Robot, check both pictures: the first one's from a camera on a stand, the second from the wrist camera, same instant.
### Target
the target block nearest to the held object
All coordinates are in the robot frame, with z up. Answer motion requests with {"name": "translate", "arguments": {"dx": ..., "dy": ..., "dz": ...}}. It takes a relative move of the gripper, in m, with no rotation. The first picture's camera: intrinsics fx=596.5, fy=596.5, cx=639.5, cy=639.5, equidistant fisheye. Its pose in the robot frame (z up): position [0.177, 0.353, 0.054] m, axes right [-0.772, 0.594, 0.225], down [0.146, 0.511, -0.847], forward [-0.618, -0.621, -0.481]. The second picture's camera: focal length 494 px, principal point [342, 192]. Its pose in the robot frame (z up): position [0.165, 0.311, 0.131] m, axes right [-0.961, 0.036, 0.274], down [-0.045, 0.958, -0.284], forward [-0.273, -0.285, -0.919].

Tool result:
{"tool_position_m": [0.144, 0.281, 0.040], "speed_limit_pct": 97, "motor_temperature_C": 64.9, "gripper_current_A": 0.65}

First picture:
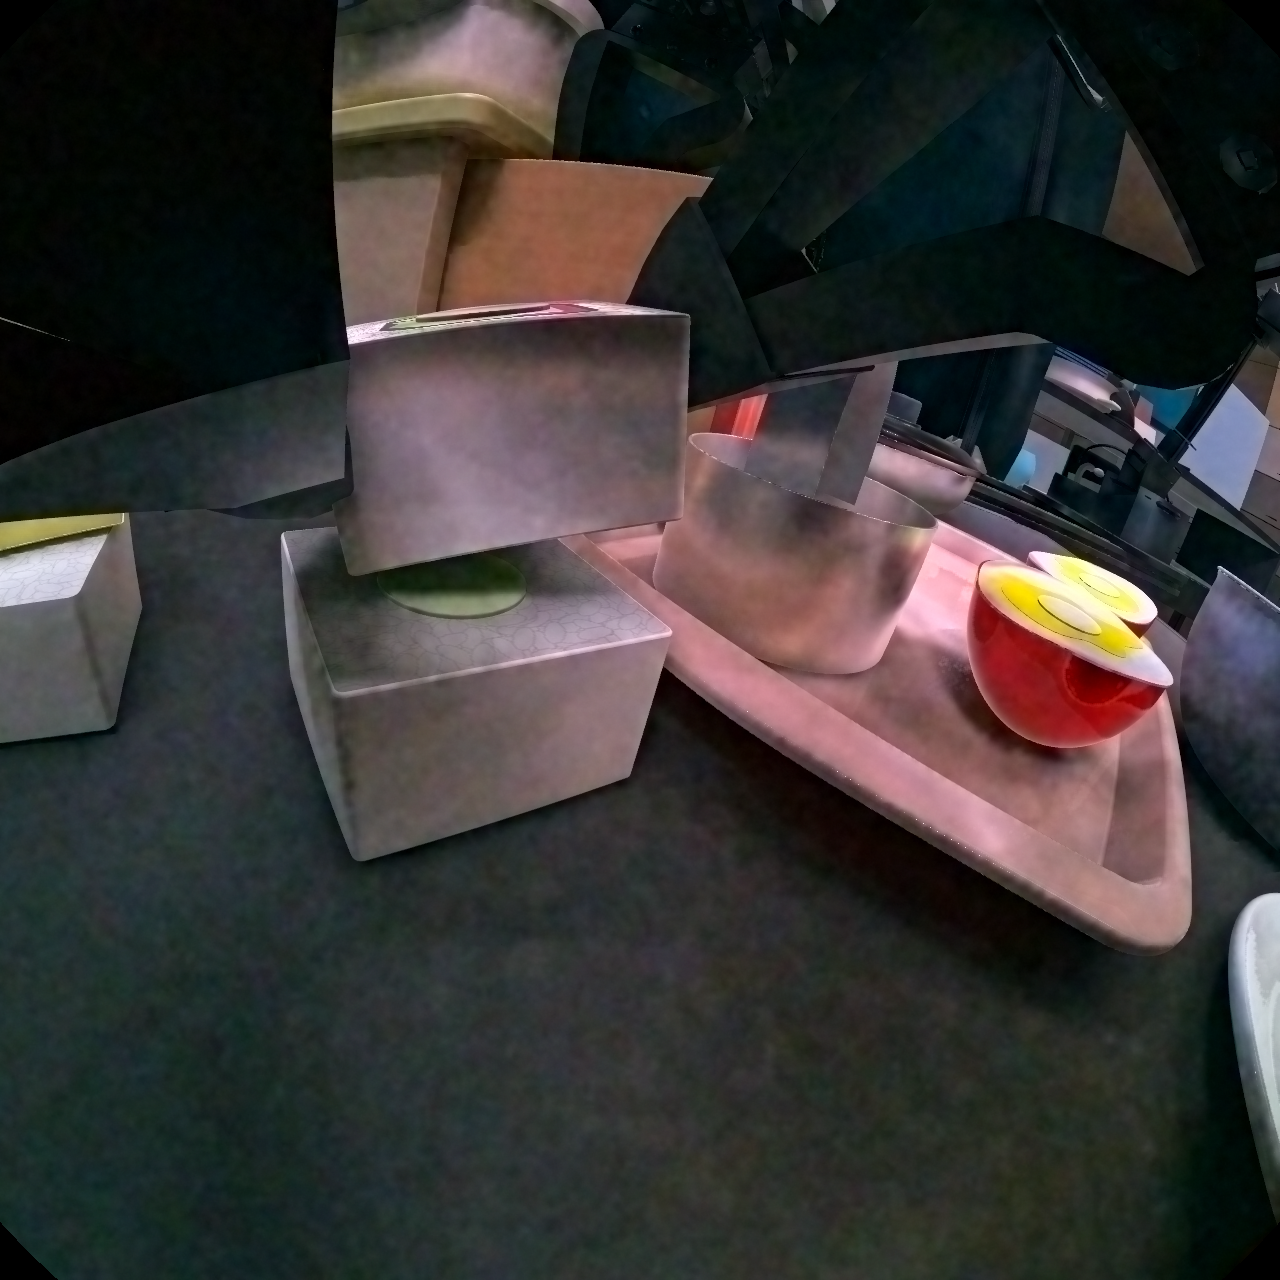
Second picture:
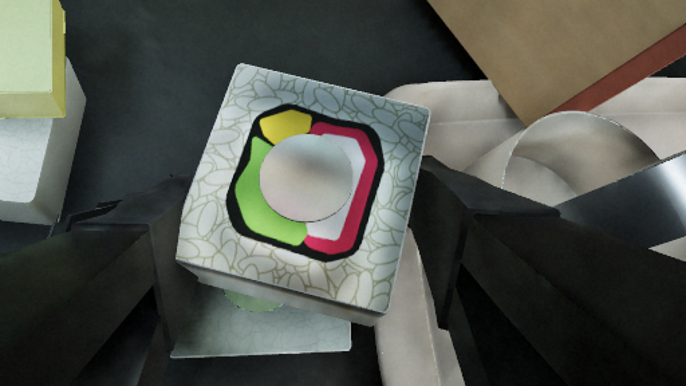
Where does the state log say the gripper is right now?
[0.144, 0.281, 0.040]
